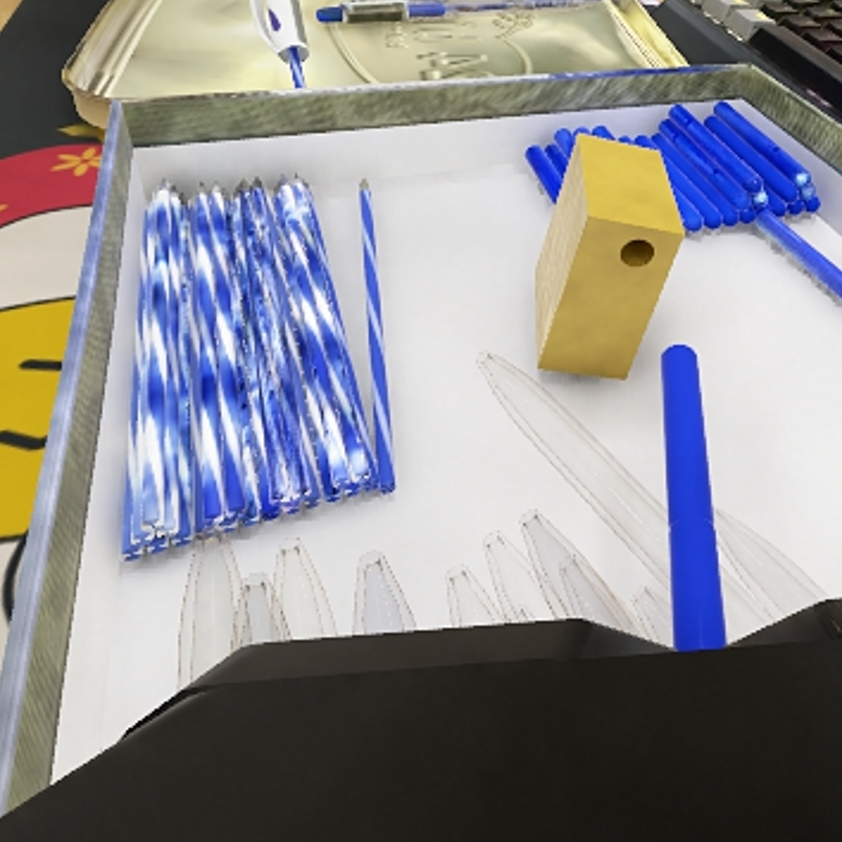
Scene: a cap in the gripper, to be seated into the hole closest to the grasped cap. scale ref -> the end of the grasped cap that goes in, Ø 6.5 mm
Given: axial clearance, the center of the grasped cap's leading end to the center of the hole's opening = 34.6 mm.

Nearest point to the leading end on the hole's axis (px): (661, 368)
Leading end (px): (678, 357)
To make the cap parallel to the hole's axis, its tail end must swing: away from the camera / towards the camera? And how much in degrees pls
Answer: Away, 1 degree
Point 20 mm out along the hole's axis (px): (650, 314)
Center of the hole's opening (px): (637, 253)
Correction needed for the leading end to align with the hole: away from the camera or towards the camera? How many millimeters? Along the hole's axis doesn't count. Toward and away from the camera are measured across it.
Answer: Away, 2 mm
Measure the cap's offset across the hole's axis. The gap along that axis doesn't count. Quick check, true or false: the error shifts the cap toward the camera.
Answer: True
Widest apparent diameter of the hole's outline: 34 px
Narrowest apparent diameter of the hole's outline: 27 px
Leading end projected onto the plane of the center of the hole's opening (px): (651, 243)
